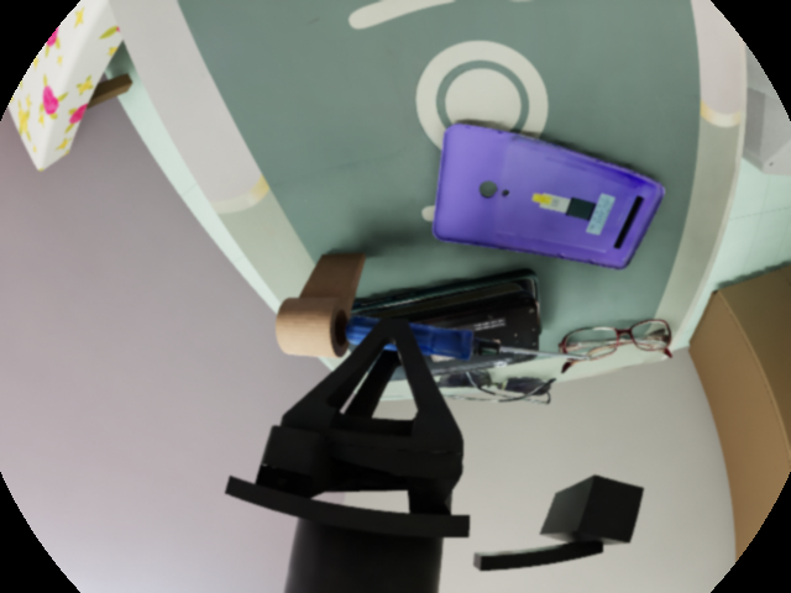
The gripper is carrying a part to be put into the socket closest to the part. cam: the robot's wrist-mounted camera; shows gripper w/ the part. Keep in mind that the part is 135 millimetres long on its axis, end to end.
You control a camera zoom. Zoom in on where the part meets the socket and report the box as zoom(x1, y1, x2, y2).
zoom(300, 280, 430, 410)
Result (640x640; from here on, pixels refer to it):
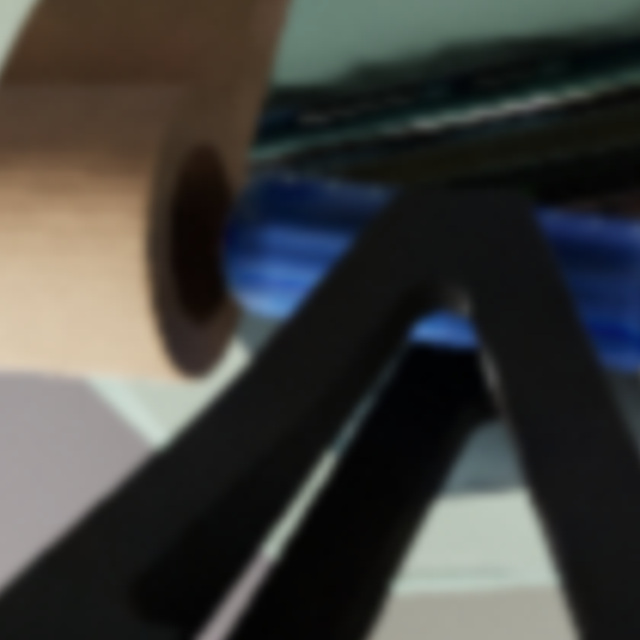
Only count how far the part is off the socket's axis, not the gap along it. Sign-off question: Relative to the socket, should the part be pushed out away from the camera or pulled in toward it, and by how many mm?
In toward the camera, 4.7 mm
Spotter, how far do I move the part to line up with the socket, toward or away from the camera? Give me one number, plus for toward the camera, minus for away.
+4.7 mm
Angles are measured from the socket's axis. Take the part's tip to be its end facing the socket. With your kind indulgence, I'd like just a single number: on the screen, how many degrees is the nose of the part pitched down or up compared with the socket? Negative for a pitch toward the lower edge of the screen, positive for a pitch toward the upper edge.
+6.4°
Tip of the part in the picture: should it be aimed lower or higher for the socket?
lower
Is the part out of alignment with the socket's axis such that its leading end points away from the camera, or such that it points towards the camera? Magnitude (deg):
away, 5.2°
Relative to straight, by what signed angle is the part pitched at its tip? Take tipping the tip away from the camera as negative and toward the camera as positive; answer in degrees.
-5.2°
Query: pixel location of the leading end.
(239, 237)
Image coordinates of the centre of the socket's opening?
(203, 234)
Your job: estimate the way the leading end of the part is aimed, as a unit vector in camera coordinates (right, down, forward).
[-0.95, -0.10, 0.28]
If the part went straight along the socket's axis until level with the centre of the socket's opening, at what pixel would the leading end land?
(218, 236)
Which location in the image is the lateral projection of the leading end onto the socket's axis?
(225, 235)
